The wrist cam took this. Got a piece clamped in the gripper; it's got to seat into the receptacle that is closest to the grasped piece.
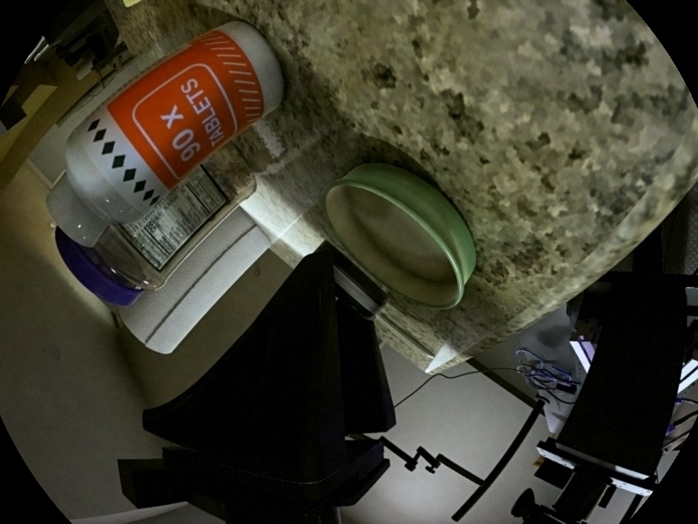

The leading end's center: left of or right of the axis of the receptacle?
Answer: left
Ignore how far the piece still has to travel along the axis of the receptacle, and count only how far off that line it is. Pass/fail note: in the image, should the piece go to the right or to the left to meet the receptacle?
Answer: To the right
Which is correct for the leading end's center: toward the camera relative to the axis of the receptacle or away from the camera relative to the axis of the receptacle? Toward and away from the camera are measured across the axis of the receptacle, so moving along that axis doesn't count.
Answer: away
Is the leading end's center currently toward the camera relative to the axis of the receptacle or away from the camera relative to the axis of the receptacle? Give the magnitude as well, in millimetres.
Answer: 12.6 mm away
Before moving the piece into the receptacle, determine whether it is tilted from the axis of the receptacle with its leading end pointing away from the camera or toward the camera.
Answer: toward
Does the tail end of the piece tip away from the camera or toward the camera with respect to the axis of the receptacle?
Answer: away
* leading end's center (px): (358, 268)
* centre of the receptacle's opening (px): (384, 253)
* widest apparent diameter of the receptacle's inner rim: 166 px
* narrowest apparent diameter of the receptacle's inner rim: 69 px
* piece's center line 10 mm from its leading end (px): (343, 284)
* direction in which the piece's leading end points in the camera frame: [0.67, -0.74, 0.01]
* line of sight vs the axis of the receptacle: 67.0 degrees
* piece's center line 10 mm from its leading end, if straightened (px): (344, 284)
